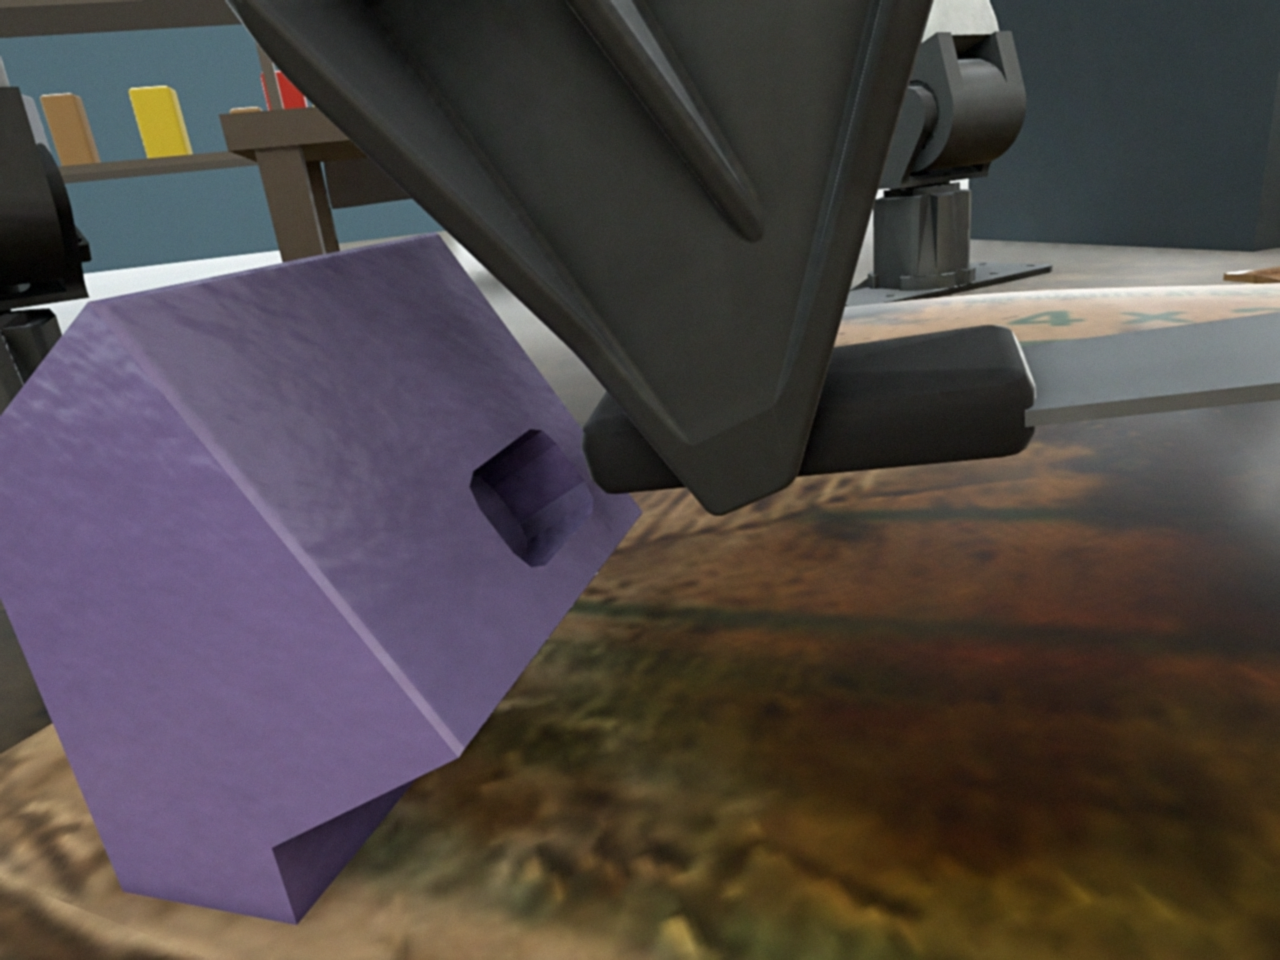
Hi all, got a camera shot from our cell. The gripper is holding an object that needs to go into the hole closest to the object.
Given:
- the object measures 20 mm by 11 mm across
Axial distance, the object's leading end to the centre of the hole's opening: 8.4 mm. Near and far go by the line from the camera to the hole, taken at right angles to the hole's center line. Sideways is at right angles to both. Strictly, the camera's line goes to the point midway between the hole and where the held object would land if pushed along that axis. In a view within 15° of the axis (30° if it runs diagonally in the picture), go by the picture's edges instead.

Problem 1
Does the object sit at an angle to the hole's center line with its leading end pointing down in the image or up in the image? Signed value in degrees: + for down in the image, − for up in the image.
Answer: -25
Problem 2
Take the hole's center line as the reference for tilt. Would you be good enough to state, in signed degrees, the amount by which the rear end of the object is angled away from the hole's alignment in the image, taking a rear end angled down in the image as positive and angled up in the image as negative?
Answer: +25°
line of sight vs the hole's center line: 56 deg
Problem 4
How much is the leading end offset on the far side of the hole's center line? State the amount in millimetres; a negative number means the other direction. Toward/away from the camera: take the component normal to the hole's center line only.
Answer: 8.8
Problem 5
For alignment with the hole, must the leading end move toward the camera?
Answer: yes
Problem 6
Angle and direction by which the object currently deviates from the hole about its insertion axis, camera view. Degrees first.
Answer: 10° counterclockwise
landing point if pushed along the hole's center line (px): [557, 464]
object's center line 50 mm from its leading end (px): [974, 390]
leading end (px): [599, 436]
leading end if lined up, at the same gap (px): [580, 464]
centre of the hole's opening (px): [537, 493]
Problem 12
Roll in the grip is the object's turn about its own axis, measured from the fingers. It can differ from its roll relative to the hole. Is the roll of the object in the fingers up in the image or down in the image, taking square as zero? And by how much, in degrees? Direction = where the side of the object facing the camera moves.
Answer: down, 1 deg
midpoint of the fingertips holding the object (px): [767, 451]
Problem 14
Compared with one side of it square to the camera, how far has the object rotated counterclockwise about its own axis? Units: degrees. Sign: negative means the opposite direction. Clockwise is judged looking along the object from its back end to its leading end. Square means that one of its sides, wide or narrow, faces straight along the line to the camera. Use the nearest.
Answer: 26
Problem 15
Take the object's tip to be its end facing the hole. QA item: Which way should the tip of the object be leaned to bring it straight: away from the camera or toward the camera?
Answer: The tip should be leaned 4° away from the camera.
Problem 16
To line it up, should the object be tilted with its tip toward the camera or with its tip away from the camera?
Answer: Tilt it 4° with its tip away from the camera.
